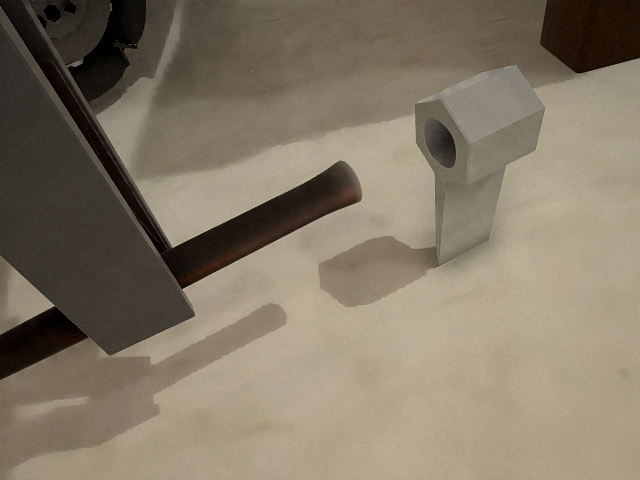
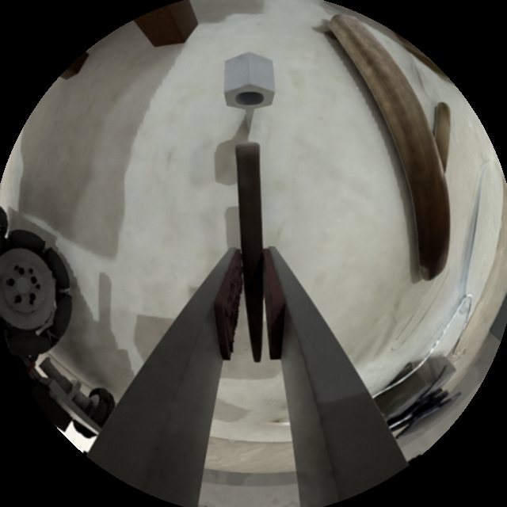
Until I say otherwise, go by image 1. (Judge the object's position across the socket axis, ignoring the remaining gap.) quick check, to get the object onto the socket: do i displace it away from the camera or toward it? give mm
toward the camera, 1.1 mm

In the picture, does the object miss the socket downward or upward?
It misses upward in the picture.

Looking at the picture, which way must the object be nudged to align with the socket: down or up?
Down

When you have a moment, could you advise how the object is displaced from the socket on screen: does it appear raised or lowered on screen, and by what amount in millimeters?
Raised, 1.2 mm
